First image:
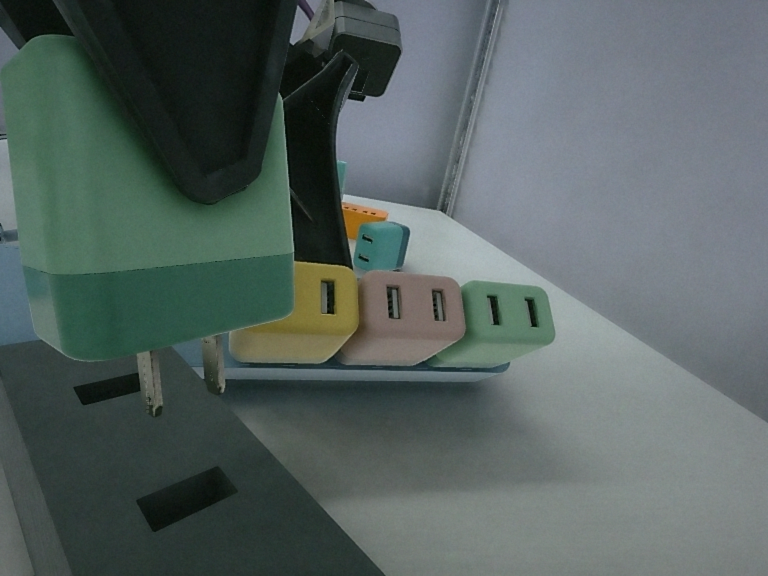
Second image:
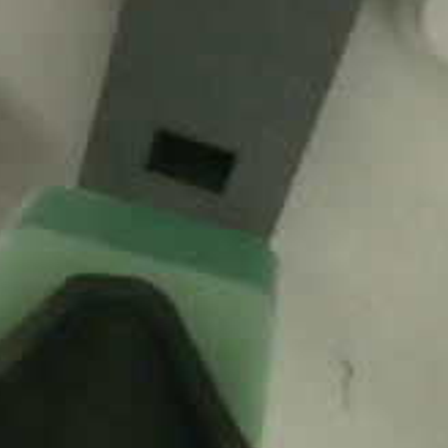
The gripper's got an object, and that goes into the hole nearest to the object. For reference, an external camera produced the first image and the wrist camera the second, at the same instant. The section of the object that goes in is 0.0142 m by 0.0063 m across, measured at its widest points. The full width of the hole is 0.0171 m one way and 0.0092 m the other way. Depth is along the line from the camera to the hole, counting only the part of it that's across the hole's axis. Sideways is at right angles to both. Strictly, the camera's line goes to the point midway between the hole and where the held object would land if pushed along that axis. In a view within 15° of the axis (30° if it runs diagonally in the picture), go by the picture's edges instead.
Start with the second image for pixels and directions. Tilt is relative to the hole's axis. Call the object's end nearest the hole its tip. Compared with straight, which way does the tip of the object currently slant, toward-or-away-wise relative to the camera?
Toward the camera

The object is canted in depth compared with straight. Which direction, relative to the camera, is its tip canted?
Toward the camera

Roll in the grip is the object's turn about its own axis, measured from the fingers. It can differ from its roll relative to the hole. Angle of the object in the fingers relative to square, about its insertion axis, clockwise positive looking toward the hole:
-9°

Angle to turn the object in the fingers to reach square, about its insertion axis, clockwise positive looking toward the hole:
+9°

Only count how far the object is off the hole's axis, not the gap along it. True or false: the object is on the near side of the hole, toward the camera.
False

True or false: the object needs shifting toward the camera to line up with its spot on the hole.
True

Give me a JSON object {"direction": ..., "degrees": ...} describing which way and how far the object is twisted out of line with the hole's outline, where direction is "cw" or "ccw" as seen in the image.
{"direction": "ccw", "degrees": 3}

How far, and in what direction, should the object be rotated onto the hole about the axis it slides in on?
3 degrees clockwise
